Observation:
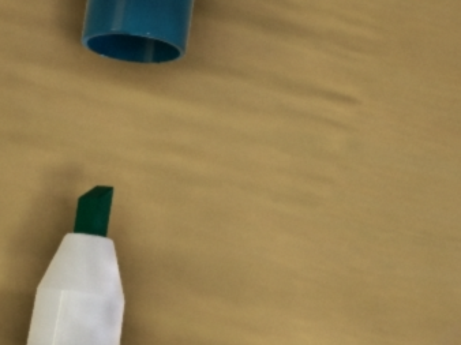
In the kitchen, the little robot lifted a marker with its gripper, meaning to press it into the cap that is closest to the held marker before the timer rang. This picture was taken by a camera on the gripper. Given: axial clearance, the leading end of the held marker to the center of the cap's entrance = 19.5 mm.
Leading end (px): [100, 183]
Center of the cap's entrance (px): [133, 48]
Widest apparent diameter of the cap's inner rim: 94 px
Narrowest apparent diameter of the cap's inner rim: 26 px
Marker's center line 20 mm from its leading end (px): [78, 327]
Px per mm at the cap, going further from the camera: 2.0
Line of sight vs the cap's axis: 74°
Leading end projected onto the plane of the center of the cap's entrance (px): [121, 42]
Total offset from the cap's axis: 3 mm
